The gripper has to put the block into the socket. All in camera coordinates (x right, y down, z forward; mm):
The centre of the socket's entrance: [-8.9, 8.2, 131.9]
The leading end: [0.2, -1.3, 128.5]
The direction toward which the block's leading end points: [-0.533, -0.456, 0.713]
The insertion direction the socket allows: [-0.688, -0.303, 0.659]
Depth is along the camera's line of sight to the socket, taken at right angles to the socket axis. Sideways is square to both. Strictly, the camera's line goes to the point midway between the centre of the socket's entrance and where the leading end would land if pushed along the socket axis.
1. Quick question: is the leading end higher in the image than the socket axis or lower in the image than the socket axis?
higher
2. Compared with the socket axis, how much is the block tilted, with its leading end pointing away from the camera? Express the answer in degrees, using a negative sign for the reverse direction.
5
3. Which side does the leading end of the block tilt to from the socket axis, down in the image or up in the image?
up
